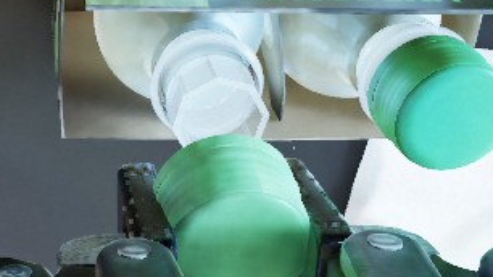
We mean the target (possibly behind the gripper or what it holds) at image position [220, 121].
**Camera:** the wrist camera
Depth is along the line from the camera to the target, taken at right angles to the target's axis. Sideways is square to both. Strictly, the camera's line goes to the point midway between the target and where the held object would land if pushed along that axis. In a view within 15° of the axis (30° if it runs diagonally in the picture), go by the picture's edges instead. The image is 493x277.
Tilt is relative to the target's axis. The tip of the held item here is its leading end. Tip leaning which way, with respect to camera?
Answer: Toward the camera.

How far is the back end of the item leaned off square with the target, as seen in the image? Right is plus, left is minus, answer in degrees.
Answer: -2°
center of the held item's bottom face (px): (221, 193)
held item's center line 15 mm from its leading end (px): (236, 245)
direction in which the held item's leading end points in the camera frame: [-0.01, -0.58, 0.81]
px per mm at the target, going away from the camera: 4.2
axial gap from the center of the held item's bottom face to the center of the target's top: 30 mm
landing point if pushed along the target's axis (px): (197, 123)
